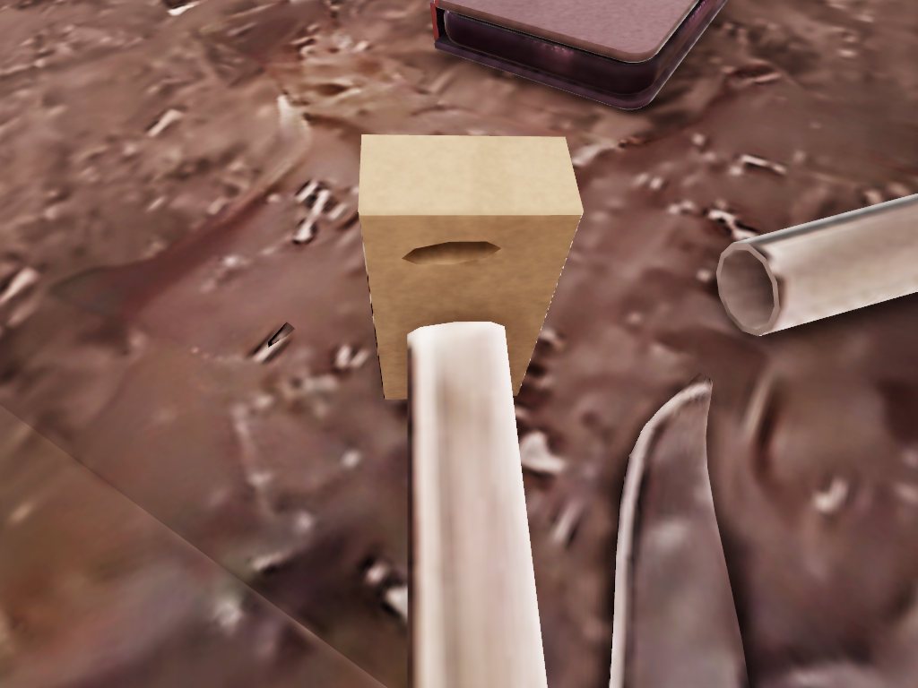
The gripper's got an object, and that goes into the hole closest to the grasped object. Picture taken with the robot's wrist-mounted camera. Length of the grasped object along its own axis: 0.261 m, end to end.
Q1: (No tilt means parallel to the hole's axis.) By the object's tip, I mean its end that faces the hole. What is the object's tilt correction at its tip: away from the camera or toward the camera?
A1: The tip needs 2° toward the camera.
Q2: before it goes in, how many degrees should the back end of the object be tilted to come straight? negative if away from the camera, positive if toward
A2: -2°
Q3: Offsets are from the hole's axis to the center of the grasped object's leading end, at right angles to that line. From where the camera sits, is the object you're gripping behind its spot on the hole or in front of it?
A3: Behind
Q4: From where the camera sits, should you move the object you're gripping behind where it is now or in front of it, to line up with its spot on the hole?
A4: In front
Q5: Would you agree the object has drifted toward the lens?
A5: No
